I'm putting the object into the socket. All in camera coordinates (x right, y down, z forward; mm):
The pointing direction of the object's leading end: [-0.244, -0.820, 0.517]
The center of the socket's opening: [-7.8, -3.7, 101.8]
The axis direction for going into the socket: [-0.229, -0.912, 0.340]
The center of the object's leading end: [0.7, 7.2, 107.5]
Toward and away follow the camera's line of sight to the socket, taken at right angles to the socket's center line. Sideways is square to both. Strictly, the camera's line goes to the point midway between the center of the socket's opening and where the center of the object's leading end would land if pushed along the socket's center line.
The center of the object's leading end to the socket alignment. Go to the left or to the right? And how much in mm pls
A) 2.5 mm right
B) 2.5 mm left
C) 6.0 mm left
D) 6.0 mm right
C
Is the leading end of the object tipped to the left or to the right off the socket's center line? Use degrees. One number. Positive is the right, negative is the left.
-1.7
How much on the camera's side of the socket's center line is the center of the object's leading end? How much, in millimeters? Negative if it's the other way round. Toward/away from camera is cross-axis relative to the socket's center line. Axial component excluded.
-9.4
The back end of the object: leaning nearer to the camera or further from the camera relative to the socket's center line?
Nearer
